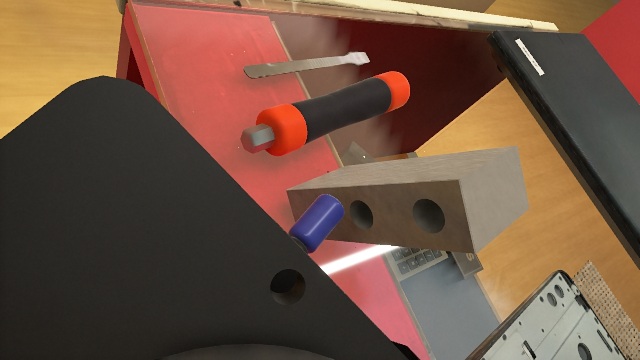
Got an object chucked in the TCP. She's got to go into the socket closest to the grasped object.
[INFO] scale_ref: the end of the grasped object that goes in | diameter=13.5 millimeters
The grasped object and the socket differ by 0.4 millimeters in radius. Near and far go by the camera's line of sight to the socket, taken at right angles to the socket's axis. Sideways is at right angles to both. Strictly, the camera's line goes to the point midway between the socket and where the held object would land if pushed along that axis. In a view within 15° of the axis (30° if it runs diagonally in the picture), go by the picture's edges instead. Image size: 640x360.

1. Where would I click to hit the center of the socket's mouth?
(361, 215)

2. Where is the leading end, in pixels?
(332, 204)

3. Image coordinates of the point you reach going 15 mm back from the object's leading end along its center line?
(312, 228)

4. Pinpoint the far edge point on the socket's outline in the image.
(351, 219)

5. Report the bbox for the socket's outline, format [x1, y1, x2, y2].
[349, 200, 373, 229]

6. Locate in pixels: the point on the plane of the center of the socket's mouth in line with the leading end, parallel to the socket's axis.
(358, 191)

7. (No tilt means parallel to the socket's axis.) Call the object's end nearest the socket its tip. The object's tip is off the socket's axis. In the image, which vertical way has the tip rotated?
Up

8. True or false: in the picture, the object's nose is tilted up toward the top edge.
True

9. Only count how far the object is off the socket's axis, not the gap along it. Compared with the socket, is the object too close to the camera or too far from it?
Too close

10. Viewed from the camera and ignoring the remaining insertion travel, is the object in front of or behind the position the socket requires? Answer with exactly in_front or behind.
in_front
